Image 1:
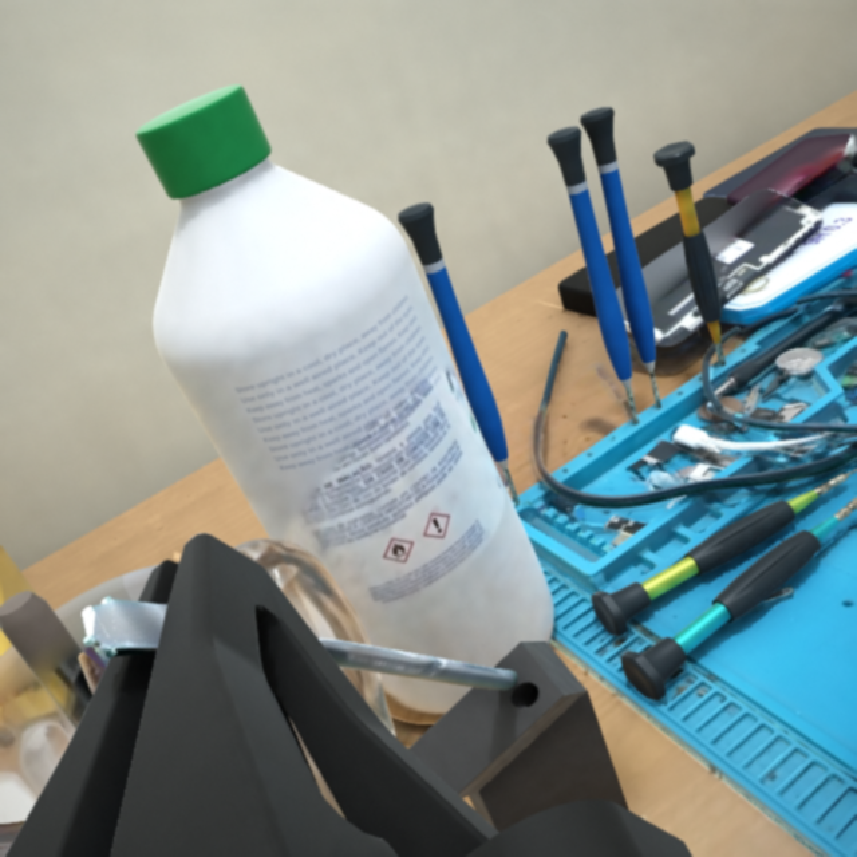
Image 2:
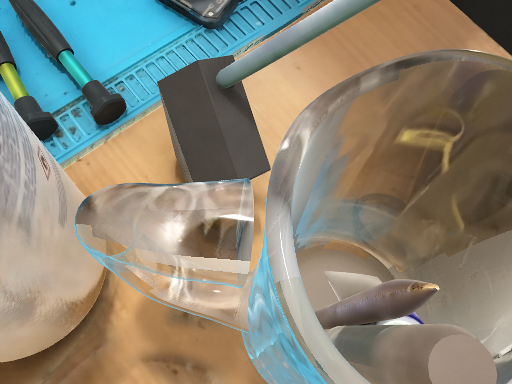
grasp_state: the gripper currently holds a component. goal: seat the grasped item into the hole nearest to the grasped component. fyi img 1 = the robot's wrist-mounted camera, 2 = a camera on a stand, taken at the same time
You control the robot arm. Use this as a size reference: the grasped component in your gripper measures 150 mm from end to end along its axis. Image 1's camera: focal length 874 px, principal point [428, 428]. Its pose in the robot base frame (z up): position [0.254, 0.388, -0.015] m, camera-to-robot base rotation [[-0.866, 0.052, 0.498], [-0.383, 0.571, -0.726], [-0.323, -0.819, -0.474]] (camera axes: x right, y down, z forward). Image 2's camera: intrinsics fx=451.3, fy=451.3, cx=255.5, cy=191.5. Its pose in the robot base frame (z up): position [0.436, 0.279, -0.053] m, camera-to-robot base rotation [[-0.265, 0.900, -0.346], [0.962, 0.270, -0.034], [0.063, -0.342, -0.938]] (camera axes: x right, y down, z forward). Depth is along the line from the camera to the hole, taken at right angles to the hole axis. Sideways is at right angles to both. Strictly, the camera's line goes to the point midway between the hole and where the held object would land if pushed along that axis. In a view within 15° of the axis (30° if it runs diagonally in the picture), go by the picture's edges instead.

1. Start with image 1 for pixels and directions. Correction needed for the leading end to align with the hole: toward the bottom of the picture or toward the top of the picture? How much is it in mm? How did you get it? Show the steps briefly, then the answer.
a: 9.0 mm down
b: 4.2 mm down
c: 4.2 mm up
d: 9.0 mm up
Leading end at [510, 680], hole at [524, 695]
Gap along the axis ≈ 0.4 mm
Pushed straight in, it lands at [510, 680]
Its miss has a component of 16.8 px toward the top of the picture
Scale that way ≈ 4.01 px/mm
Offset = 16.8 / 4.01 = 4.2 mm
Final answer: b
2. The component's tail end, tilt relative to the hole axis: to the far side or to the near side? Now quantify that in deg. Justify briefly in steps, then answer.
Leading end at [510, 680]
50 mm back along its center line: [434, 667]
If it were straight, that would be at [431, 691]
The difference has a component of 6.3 px to the near side
At about 4.3 px/mm, that's 6.3 / 4.3 = 1.5 mm
Its tail end leans asin(1.5 / 50) = 2° that way, so its leading end points to the far side
Final answer: near side, 2°
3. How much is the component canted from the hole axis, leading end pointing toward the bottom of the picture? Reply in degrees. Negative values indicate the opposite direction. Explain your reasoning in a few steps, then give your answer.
Leading end at [510, 680]
50 mm back along its center line: [434, 667]
If it were straight, that would be at [431, 691]
The difference has a component of 23.3 px toward the top of the picture
At about 4.9 px/mm, that's 23.3 / 4.9 = 4.8 mm
Its tail end leans asin(4.8 / 50) = 6° that way, so its leading end points toward the bottom of the picture
Final answer: 6
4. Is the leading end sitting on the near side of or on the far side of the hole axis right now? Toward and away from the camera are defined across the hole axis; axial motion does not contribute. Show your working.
Image 1: leading end at [510, 680], hole at [524, 695]
Image 2: leading end at [219, 82], hole at [228, 78]
Let g be the gap along the axis, d the offset away from image 1's camera, and s the offset downward in image 1
s ≈ -4.2 mm
In image 1 it looks 3.0 mm out along the axis: 0.32 g + 0.95 d + 0.03 s = 3.0
In image 2 it looks -3.1 mm out along the axis: 0.75 g - 0.42 d + 0.51 s = -3.1
Solving: g = 0.5 mm, d = 3.1 mm
Final answer: far side
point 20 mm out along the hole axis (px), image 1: [498, 700]
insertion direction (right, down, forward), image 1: [0.42, 0.21, 0.89]
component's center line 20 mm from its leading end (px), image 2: [258, 57]
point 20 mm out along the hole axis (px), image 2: [271, 59]
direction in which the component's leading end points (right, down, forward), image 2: [-0.66, 0.19, 0.73]
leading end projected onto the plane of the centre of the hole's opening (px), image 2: [218, 82]
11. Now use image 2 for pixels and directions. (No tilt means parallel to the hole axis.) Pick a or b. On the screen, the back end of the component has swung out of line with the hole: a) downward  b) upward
b
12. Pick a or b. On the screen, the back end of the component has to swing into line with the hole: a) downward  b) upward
a
